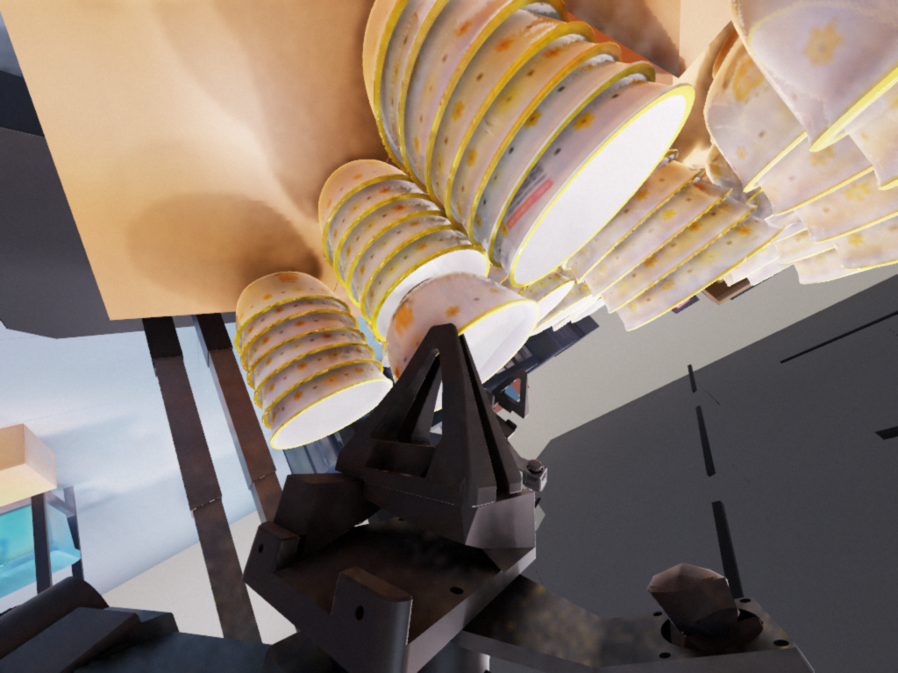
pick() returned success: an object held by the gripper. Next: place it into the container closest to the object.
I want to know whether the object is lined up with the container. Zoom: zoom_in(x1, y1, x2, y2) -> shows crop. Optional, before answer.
zoom_in(280, 160, 540, 420)
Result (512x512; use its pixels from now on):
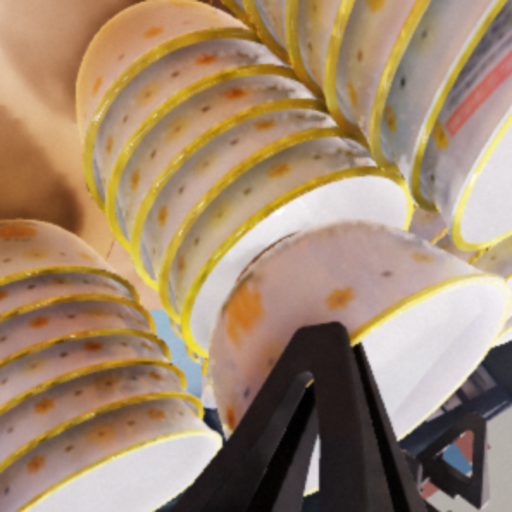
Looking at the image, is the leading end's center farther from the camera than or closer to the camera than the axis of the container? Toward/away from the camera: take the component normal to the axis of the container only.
closer
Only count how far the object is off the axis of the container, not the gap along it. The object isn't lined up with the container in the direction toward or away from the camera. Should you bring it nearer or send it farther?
Farther
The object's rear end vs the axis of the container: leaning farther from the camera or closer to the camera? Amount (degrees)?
closer, 8°
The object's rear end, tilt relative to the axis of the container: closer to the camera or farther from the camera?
closer
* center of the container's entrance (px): (306, 276)
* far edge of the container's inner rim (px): (330, 314)
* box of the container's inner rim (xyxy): [190, 176, 408, 352]
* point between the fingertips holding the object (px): (329, 331)
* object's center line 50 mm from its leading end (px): (359, 372)
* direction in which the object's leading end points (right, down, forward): [-0.56, -0.71, 0.43]
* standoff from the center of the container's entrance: 6.4 mm
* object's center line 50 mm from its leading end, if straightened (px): (356, 381)
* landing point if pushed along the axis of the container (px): (282, 274)
